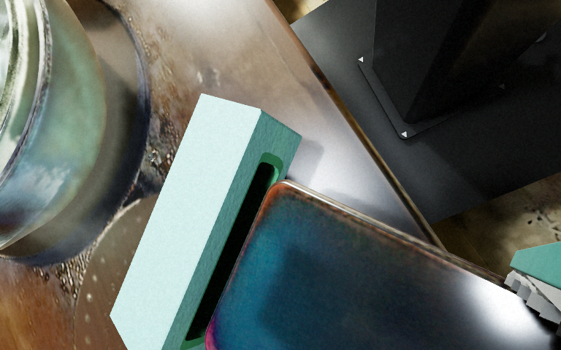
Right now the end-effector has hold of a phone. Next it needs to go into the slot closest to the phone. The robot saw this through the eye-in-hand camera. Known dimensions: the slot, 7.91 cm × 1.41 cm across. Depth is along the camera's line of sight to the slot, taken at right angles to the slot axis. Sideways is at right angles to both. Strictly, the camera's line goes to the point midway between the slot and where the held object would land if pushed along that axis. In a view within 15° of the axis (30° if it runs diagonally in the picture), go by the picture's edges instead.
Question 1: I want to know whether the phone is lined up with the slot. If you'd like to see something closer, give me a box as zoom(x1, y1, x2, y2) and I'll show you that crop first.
zoom(150, 60, 440, 350)
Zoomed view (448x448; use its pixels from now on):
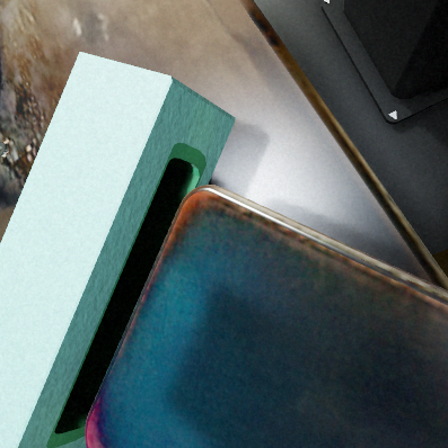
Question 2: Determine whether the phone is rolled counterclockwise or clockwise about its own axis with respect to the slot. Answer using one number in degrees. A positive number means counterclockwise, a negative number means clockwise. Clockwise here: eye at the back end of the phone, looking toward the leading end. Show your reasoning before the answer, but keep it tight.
Across its leading end, its midline runs from [90, 425] to [193, 190]
Matched to the slot, that would run from [91, 425] to [192, 190]
So it's rolled about 1° clockwise
Answer: -1
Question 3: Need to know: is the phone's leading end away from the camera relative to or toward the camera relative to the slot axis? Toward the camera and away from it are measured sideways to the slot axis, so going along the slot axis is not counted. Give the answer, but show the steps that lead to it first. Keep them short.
Leading end at [141, 308], slot at [130, 297]
Gap along the axis ≈ 6.9 mm
Pushed straight in, it lands at [125, 295]
Its miss has a component of 5.4 px toward the camera
Scale that way ≈ 2.29 px/mm
Offset = 5.4 / 2.29 = 2.4 mm
Answer: Toward
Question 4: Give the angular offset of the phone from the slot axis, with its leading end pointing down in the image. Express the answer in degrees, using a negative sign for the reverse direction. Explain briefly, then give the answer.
Leading end at [141, 308]
30 mm back along its center line: [231, 383]
If it were straight, that would be at [232, 382]
The difference has a component of 0.9 px down in the image
At about 5.03 px/mm, that's 0.9 / 5.03 = 0.2 mm
Its back end leans asin(0.2 / 30) = 0° that way
Answer: 0
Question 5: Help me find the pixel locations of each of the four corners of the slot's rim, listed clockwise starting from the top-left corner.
[171, 155], [203, 168], [94, 423], [52, 436]
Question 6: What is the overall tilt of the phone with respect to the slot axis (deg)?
0°
